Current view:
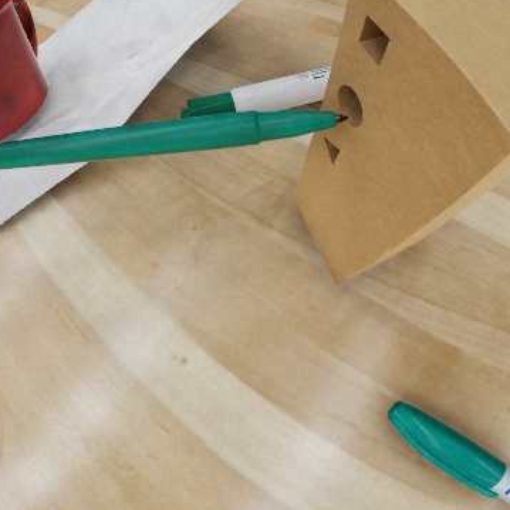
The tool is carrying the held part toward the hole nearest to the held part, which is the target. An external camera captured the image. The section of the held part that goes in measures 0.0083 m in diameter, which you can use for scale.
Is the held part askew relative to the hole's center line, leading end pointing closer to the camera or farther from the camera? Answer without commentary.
closer
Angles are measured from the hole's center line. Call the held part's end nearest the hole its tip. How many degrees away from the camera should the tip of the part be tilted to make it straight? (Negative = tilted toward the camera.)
17°
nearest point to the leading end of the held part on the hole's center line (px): (349, 106)
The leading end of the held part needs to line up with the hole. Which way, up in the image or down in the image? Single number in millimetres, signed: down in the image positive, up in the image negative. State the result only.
-2.3
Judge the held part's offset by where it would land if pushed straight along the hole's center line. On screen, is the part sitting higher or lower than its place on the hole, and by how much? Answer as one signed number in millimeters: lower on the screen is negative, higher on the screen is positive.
-2.3 mm
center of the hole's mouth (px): (349, 106)
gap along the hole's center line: 0.2 mm
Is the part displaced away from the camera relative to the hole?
Yes
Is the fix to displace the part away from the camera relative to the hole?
No
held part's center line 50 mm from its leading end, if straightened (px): (137, 191)
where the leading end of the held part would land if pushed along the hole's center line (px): (348, 117)
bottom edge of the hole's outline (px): (357, 127)
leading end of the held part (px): (347, 117)
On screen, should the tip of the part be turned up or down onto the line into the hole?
up
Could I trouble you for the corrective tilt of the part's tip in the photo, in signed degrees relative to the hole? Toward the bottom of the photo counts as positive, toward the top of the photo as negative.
-13°
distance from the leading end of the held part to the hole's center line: 3.3 mm
